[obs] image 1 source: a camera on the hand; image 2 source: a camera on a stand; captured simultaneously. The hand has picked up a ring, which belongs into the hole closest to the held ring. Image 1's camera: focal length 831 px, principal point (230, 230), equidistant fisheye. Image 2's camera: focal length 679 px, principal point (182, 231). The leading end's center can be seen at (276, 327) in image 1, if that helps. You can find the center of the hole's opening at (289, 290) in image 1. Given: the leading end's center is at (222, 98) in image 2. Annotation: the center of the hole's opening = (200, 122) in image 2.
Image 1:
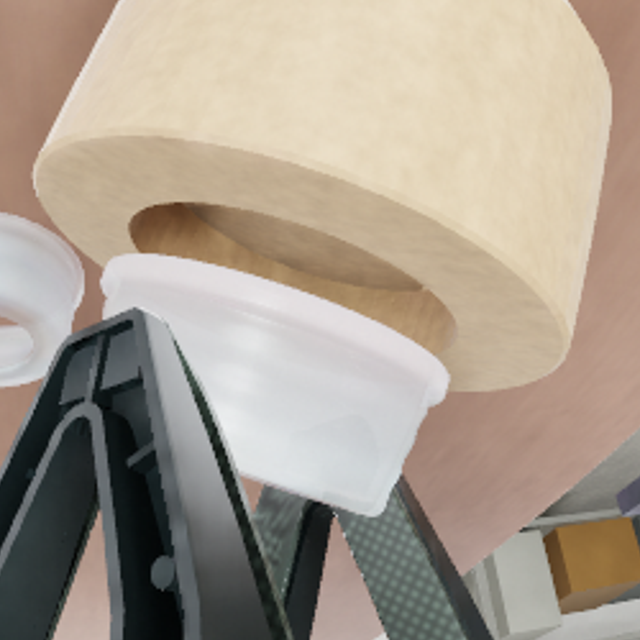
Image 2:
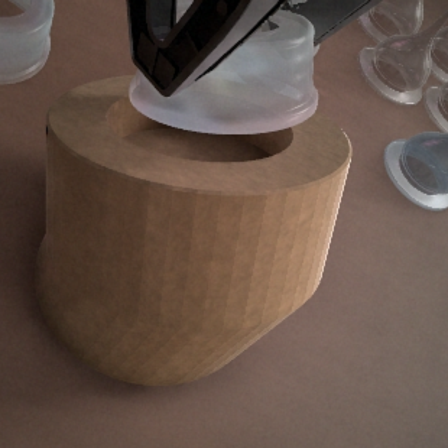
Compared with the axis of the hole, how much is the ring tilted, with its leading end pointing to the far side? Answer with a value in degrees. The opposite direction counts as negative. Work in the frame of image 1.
-4
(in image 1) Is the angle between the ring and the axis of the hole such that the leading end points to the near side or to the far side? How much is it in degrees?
near side, 4°
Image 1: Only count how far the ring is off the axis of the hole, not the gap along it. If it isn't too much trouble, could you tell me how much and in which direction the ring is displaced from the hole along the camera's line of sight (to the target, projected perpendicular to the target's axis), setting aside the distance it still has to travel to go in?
5 mm toward the camera
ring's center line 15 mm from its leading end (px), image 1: (235, 442)
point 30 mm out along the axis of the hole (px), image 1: (209, 508)
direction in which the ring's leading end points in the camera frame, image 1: [0.33, -0.90, 0.28]
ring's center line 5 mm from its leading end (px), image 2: (224, 77)
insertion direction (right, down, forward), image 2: [-0.10, 0.86, 0.51]
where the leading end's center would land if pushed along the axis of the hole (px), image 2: (219, 124)
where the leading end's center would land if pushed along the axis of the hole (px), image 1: (293, 280)
